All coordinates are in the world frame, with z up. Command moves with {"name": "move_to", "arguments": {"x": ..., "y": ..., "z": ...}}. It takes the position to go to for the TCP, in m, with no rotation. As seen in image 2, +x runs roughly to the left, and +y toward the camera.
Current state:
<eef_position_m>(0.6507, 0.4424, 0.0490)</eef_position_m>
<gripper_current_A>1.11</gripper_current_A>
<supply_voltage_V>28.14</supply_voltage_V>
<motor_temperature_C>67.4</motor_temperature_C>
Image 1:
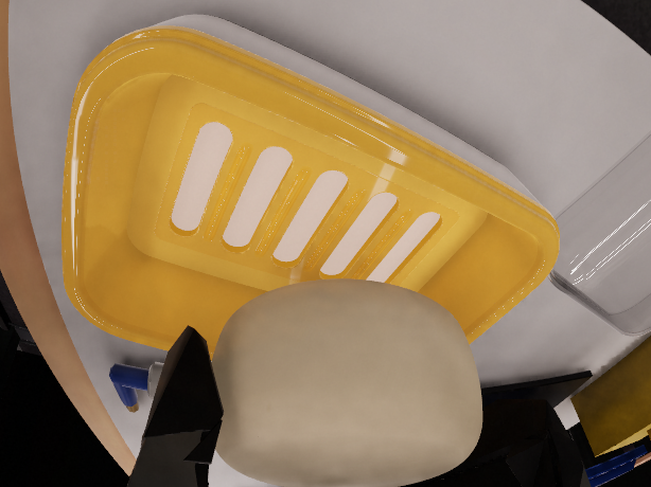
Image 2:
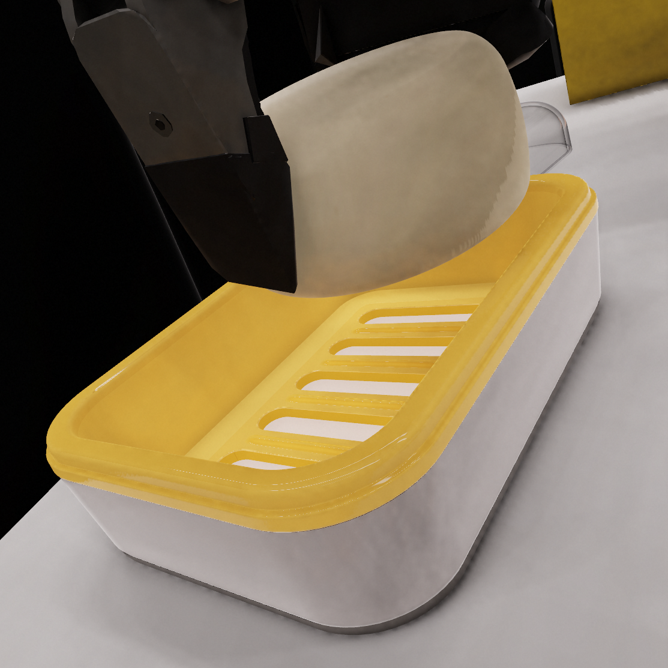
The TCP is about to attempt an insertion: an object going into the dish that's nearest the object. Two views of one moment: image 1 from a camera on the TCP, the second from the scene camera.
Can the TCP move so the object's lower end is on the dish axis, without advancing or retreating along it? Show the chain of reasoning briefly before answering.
Now at (0.6507, 0.4424, 0.0490)
Move by (0.0163, 0.0061, 0.0000)
x: 0.6507 + 0.0163 = 0.6670
y: 0.4424 + 0.0061 = 0.4485
z: 0.0490 + 0.0000 = 0.0490
Answer: {"name": "move_to", "arguments": {"x": 0.6670, "y": 0.4485, "z": 0.0490}}
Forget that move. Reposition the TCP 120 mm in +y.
{"name": "move_to", "arguments": {"x": 0.6507, "y": 0.5624, "z": 0.0490}}
